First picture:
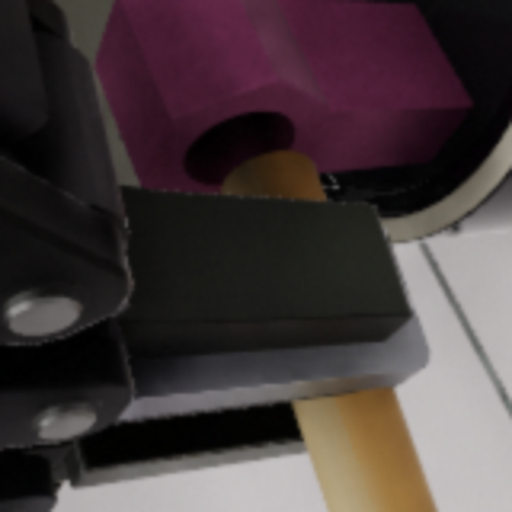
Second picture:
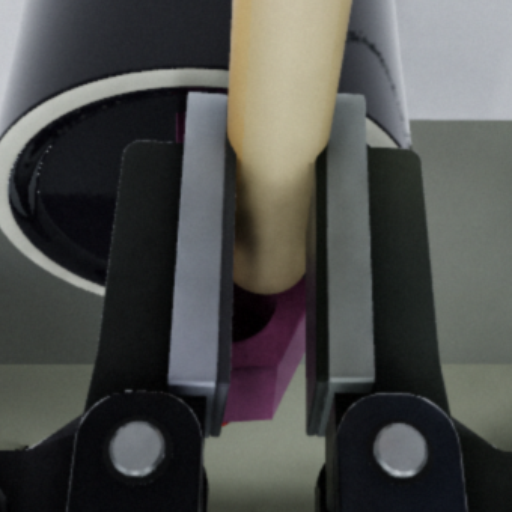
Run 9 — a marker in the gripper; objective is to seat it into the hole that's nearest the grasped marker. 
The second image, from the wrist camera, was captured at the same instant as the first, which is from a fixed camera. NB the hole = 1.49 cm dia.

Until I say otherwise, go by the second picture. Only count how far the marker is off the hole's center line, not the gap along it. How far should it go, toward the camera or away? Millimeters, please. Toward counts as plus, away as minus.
+6.8 mm
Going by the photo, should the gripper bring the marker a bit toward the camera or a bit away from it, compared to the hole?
A bit toward the camera, 6.8 mm.
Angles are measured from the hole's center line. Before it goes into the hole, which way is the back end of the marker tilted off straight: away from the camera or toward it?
The back end is tilted 5° toward the camera.
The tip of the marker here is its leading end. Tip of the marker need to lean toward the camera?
Yes
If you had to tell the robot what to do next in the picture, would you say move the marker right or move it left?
I'd say move it left.
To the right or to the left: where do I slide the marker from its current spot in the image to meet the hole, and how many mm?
To the left, 5.5 mm
